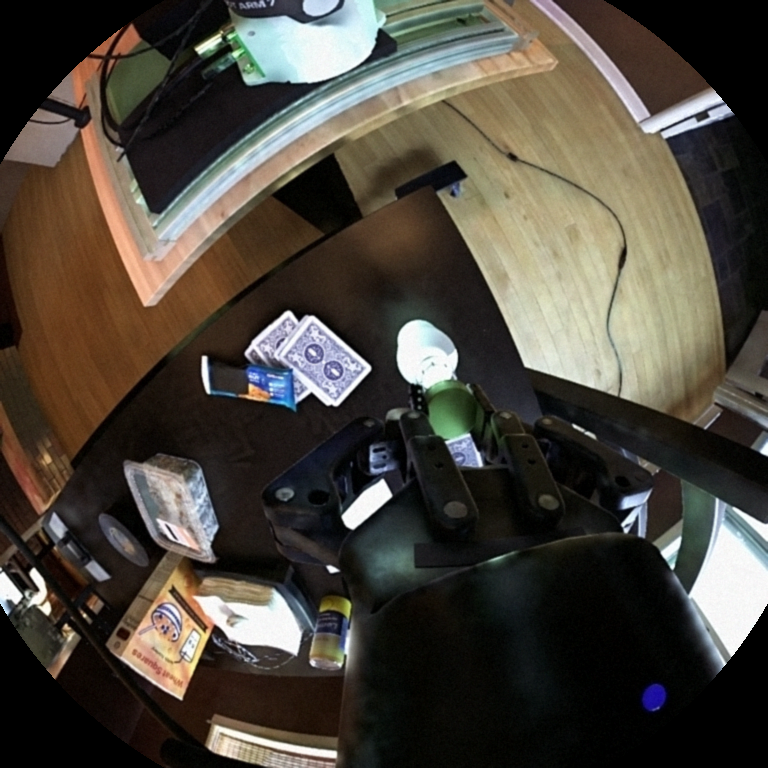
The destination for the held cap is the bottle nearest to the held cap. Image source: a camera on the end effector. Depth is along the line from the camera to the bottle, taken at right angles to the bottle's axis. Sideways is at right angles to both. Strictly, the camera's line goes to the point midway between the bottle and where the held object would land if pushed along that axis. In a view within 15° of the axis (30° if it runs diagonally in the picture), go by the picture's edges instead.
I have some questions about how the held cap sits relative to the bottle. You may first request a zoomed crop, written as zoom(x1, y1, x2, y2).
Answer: zoom(390, 370, 490, 470)
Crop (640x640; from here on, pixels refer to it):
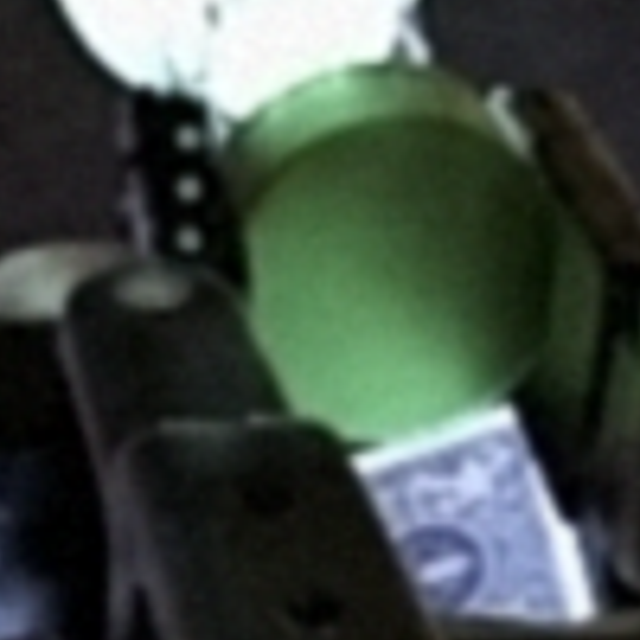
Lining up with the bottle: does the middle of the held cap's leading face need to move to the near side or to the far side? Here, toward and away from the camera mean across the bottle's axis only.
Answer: near side
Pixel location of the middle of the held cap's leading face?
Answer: [362, 214]
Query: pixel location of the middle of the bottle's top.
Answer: [313, 82]
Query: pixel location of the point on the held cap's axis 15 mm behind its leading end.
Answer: [395, 284]
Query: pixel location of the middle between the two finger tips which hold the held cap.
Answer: [343, 188]
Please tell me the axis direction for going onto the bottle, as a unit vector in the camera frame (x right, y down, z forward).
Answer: [0.03, -0.30, 0.95]
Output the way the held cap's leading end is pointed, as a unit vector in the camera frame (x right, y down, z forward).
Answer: [0.03, -0.29, 0.96]
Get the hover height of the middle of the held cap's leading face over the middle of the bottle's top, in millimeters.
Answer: 23.6 mm
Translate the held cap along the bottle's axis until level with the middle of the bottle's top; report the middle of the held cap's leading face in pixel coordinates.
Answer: [322, 124]
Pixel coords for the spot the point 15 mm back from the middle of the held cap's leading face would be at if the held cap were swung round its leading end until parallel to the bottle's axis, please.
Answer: [394, 285]
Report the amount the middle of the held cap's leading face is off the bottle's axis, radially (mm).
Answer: 4.3 mm
